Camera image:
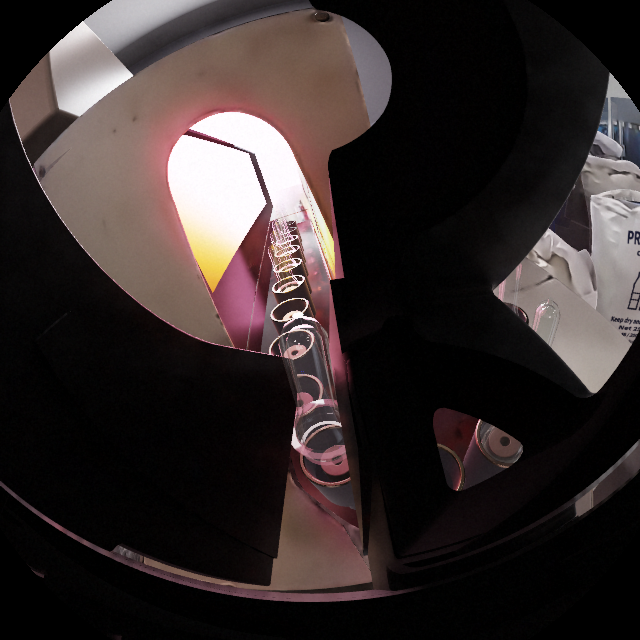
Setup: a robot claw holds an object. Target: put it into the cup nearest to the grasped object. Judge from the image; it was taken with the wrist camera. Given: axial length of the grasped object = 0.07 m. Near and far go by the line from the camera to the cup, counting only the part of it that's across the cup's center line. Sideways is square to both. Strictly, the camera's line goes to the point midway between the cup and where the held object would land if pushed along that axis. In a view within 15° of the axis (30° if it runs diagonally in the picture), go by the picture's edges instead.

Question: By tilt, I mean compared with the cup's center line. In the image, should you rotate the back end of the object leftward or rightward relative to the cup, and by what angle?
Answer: Leftward, 7.7°
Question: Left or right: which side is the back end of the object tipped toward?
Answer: Right
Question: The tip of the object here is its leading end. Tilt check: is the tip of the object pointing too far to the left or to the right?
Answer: left
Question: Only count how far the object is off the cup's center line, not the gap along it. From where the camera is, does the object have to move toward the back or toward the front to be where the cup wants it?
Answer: back
